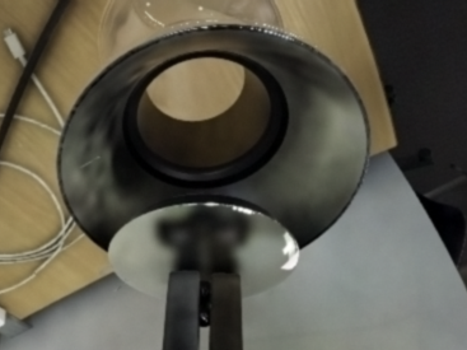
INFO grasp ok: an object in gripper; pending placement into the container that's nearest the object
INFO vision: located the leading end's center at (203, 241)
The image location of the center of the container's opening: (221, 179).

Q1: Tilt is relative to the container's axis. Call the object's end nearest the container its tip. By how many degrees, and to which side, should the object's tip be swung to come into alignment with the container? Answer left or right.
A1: 6.5 degrees, left

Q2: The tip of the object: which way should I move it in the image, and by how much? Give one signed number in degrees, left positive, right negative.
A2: 6.5°

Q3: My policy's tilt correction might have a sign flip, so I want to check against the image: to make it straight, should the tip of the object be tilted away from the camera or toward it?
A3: The tip should be tilted away from the camera.

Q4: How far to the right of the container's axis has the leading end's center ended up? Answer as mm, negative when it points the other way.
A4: -7.4

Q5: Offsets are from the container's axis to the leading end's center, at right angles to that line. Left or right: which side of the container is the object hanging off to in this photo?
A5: left

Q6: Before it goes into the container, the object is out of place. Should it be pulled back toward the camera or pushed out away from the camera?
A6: Pulled back
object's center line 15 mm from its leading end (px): (203, 289)
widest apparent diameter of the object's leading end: 160 px
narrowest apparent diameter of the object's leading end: 89 px
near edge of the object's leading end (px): (190, 189)
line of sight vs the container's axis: 39.9°
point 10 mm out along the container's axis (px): (227, 205)
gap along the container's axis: 5.8 mm
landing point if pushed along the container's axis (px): (201, 226)
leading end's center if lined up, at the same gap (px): (224, 193)
